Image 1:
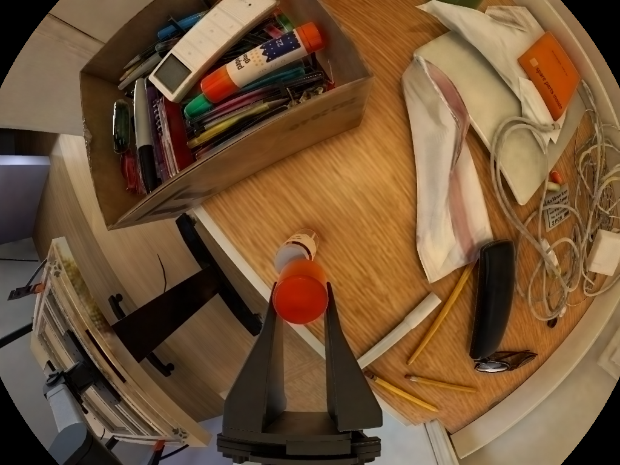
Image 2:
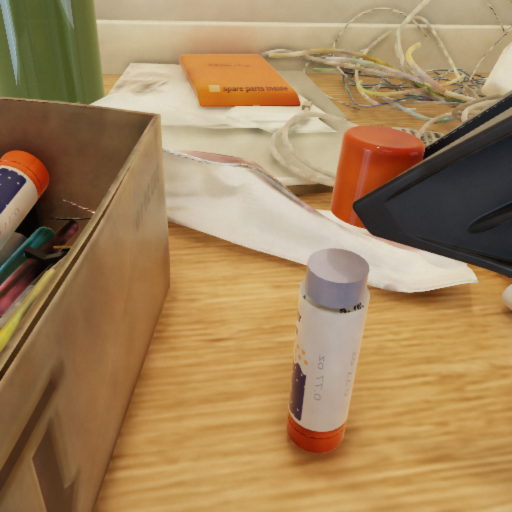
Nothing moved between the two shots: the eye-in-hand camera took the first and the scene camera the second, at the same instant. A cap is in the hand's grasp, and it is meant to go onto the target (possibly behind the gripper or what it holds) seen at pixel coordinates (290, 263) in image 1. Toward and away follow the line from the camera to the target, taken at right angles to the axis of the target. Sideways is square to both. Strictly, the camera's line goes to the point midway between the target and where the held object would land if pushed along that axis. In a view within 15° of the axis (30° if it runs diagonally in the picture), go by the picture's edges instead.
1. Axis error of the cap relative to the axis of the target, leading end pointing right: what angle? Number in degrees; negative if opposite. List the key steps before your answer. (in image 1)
Leading end at (302,280)
20 mm back along its center line: (301,295)
If it were straight, that would be at (297,295)
The difference has a component of 3.8 px right
At about 2.02 px/mm, that's 3.8 / 2.02 = 1.9 mm
Its rear end leans asin(1.9 / 20) = 5° that way, so its leading end points left
Answer: -5
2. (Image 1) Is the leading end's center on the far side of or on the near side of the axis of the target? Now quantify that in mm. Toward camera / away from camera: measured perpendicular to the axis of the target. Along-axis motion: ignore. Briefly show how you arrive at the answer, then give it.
Image 1: leading end at (302,280), target at (290,263)
Image 2: leading end at (368,213), target at (338,264)
Let g be the gap along the axis, d the offset away from image 1's camera, and s the offset to the right in image 1
s ≈ 10.9 mm
In image 1 it looks 5.2 mm out along the axis: 0.33 g + 0.94 d - 0.1 s = 5.2
In image 2 it looks 19.0 mm out along the axis: 0.84 g - 0.36 d + 0.41 s = 19.0
Solving: g = 17.5 mm, d = 0.5 mm
Answer: Far side, 0.5 mm
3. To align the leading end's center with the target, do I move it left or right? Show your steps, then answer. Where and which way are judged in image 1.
Leading end at (302,280), target at (290,263)
Gap along the axis ≈ 17.6 mm
Pushed straight on, it lands at (305,271)
Its miss has a component of 16.9 px right
Scale that way ≈ 1.55 px/mm
Offset = 16.9 / 1.55 = 10.9 mm
Answer: Left
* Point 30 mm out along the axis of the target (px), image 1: (281,279)
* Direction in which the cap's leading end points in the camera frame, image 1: [-0.01, -0.17, 0.99]
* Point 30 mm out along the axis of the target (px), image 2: (350,188)
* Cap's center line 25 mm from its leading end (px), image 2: (383,143)
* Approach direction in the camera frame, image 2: [-0.05, 0.83, 0.55]
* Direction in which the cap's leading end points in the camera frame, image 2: [-0.10, 0.87, 0.48]
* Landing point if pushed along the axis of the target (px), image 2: (360,256)
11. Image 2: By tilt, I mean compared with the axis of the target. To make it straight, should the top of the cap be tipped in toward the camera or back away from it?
It should be tipped 5 degrees in toward the camera.
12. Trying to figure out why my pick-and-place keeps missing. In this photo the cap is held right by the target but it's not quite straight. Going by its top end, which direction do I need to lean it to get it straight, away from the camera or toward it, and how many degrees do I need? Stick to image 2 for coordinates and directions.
Toward the camera, 5°
